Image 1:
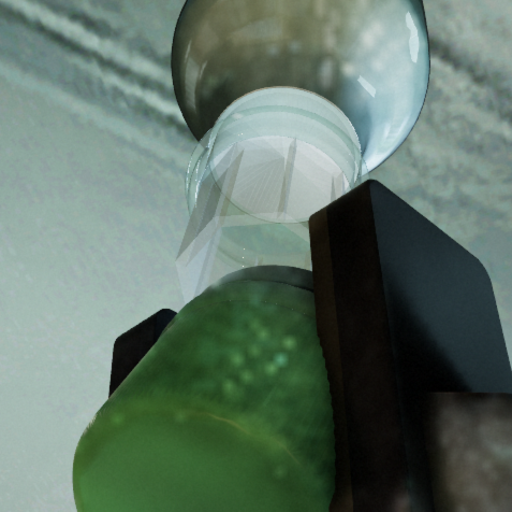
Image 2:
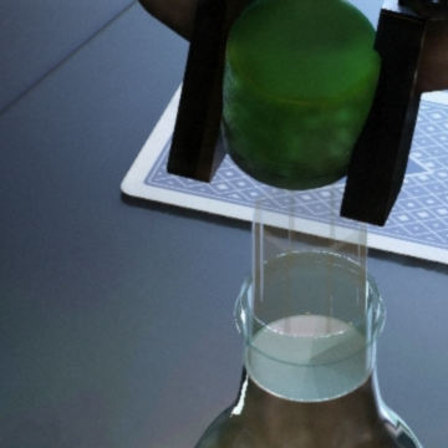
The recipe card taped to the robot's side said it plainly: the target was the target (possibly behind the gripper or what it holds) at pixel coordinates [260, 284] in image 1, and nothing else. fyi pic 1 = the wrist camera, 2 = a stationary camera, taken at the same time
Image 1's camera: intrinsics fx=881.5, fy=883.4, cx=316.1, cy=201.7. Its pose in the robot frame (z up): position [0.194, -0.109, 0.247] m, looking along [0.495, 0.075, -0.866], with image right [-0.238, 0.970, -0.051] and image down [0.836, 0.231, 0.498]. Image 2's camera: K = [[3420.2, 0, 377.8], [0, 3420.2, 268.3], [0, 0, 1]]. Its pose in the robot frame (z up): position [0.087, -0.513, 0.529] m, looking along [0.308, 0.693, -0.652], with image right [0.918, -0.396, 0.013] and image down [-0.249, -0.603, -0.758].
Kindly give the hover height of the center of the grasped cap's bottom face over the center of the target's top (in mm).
15
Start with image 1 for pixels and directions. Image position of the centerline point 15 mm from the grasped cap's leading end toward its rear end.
[237, 465]
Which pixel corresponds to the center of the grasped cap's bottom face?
[292, 371]
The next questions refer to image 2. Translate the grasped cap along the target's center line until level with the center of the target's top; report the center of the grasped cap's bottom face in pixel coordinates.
[295, 199]
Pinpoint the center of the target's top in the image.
[310, 214]
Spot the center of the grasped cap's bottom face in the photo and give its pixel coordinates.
[294, 130]
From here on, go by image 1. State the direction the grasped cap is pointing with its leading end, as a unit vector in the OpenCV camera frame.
[0.30, -0.39, 0.87]
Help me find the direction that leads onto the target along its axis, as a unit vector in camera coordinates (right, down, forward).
[0.05, -0.50, 0.87]
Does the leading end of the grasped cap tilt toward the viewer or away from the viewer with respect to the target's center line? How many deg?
3.5 degrees away
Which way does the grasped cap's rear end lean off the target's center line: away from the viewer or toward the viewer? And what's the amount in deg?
3.5 degrees toward
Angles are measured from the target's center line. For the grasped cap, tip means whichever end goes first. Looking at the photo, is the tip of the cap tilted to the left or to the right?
To the right.
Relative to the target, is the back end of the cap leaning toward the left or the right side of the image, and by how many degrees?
Toward the left side, 15.2 degrees
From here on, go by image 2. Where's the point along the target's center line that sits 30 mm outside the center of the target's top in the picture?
[310, 72]
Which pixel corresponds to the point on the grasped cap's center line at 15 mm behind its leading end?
[301, 75]
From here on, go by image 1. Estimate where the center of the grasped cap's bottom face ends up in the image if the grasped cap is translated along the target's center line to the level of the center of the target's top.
[301, 288]
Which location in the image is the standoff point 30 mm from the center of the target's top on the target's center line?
[224, 481]
